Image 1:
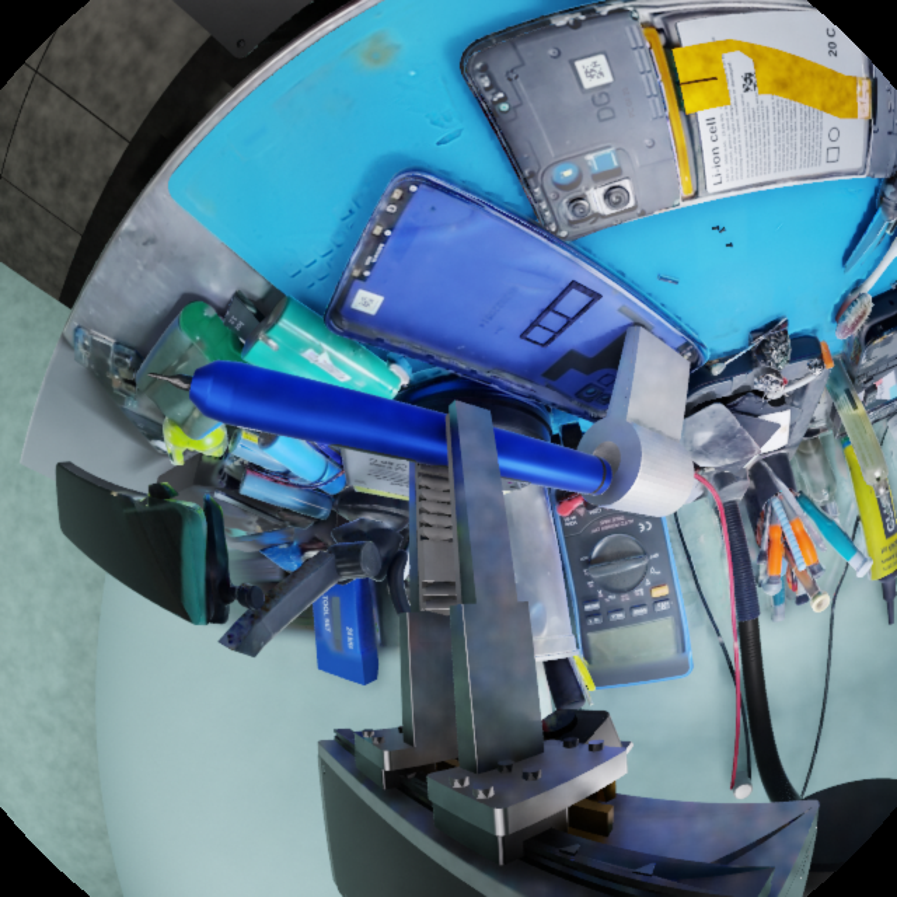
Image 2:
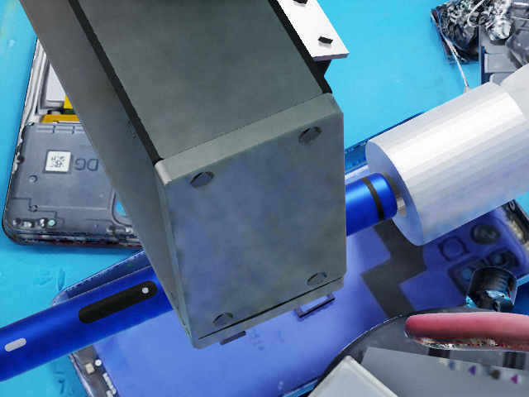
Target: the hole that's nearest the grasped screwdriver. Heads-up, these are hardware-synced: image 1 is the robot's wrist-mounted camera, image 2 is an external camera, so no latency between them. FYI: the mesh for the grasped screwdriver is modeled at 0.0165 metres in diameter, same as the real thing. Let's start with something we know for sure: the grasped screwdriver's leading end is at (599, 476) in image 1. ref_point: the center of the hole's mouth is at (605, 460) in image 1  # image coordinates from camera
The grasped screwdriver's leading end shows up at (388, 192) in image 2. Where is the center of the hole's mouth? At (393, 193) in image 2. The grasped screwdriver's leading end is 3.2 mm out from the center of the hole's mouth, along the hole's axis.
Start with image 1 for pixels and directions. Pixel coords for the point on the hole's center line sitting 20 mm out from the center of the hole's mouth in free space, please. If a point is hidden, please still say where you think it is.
(573, 451)
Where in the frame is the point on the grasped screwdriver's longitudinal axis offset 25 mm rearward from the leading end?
(559, 467)
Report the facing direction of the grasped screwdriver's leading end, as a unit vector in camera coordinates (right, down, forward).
[0.85, 0.19, 0.49]
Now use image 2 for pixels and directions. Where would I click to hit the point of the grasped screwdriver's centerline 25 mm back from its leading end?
(321, 220)
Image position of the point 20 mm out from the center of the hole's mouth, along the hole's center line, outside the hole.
(342, 219)
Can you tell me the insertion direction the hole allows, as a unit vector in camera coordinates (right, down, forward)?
[0.88, -0.43, 0.18]
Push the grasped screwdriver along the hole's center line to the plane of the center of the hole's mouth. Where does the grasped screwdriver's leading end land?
(397, 188)
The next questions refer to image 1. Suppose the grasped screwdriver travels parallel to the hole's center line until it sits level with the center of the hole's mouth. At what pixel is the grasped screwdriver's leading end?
(603, 478)
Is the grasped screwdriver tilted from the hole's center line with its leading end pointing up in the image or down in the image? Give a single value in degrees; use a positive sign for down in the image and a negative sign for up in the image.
-1
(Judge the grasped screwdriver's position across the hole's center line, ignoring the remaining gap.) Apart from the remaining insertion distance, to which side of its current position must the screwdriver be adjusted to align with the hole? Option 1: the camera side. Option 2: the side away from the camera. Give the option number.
2
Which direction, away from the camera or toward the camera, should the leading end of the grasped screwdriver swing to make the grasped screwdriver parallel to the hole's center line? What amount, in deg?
4° toward
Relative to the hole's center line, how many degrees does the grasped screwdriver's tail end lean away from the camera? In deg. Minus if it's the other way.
-4
